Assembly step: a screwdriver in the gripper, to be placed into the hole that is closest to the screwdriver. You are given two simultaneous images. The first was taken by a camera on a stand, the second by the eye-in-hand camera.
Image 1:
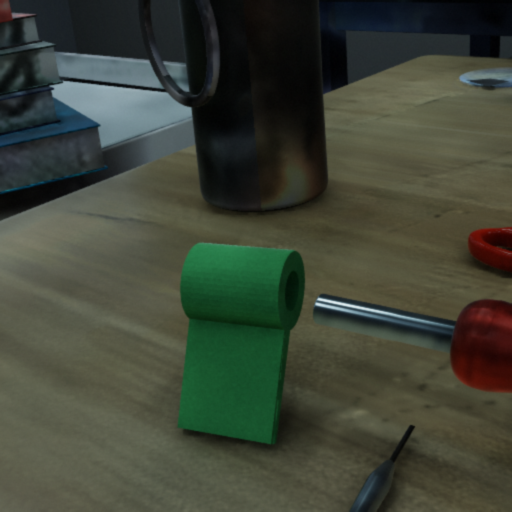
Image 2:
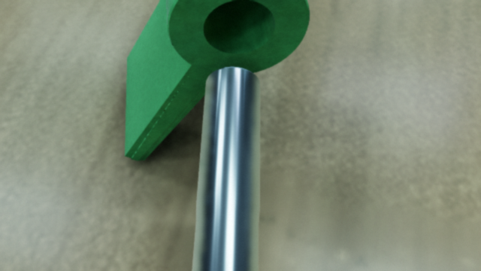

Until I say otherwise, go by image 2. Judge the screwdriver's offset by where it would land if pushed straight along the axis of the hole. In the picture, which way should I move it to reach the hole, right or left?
right

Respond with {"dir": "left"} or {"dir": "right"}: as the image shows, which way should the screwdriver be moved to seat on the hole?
{"dir": "right"}

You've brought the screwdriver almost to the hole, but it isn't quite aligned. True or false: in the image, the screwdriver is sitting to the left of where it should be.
True

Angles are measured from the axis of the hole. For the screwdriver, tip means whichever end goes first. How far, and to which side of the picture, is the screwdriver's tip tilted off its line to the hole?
8° to the right

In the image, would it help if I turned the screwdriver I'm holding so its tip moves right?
No

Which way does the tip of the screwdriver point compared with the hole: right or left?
Right

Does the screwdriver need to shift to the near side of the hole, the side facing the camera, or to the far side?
near

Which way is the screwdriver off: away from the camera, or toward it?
away
